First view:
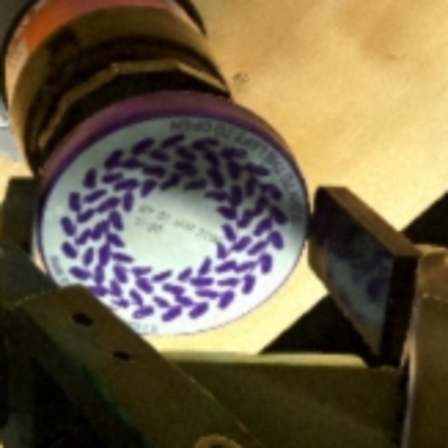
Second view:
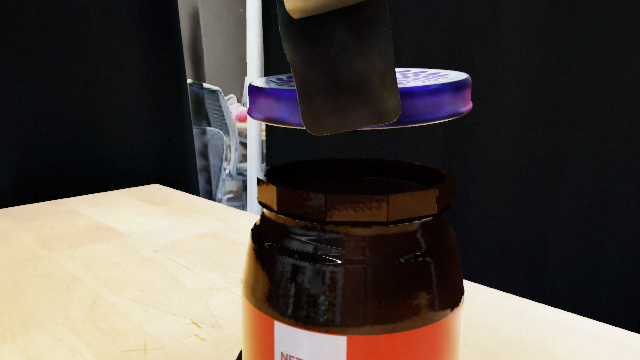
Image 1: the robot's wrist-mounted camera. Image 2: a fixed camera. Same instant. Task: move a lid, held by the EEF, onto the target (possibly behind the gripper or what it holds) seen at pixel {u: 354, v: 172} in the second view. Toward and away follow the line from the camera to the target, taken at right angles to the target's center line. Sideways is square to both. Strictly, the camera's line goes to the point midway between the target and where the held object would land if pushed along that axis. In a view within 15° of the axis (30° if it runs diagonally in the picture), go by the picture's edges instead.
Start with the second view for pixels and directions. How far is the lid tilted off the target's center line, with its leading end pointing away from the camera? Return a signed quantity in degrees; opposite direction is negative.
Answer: 6
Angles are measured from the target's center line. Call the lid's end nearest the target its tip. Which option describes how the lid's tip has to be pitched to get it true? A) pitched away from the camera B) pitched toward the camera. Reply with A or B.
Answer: B
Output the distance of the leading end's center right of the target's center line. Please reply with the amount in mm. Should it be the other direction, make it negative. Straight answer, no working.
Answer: 0.5
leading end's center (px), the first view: (166, 212)
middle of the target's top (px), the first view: (147, 168)
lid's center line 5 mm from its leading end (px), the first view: (170, 224)
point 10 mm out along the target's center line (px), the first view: (155, 188)
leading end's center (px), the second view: (357, 108)
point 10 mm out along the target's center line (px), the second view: (355, 140)
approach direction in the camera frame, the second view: [0.00, 0.98, 0.21]
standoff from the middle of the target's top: 20.0 mm
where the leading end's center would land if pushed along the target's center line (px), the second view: (356, 172)
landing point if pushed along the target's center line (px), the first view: (148, 169)
